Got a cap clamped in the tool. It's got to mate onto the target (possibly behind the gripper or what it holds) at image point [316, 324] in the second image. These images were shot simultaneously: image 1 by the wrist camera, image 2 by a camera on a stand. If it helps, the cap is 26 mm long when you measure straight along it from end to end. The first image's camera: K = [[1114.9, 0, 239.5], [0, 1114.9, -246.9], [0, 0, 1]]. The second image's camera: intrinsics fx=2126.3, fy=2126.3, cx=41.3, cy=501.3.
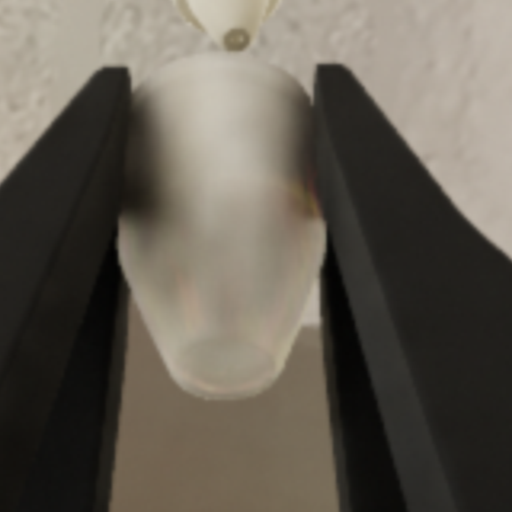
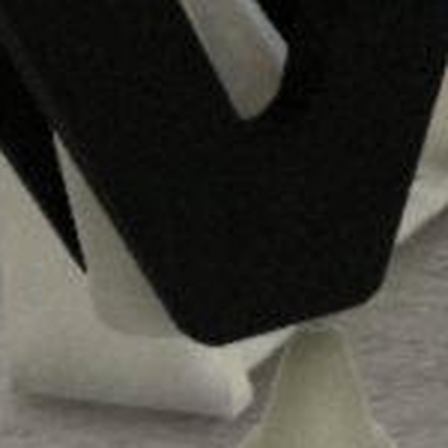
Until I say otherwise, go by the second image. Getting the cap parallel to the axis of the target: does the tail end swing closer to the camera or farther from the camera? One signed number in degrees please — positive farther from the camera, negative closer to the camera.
+3
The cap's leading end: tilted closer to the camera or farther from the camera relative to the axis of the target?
farther
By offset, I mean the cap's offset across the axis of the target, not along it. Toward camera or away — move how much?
1 mm away from the camera.
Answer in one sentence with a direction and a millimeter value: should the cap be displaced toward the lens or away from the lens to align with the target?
It should be displaced 1 mm away from the lens.
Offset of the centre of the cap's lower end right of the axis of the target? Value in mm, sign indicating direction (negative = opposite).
-7
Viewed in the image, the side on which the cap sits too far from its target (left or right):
Left
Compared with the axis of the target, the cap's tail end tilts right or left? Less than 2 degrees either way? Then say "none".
left
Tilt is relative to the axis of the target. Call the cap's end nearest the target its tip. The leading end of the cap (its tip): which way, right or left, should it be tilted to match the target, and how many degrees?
Left, 10°
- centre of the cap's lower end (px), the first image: (218, 122)
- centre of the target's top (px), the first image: (236, 40)
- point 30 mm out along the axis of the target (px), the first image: (260, 262)
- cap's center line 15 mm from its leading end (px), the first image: (222, 253)
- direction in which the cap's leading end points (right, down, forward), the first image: [-0.04, -0.48, 0.88]
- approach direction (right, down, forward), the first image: [-0.07, -0.32, 0.95]
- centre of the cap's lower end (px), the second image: (218, 284)
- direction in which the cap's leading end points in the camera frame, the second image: [0.24, 0.88, 0.42]
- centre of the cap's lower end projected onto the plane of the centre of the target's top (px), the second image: (220, 331)
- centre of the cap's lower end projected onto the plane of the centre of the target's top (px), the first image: (216, 99)
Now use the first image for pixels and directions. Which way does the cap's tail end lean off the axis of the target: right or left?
left
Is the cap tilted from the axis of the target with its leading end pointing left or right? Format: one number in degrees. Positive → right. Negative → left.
+2
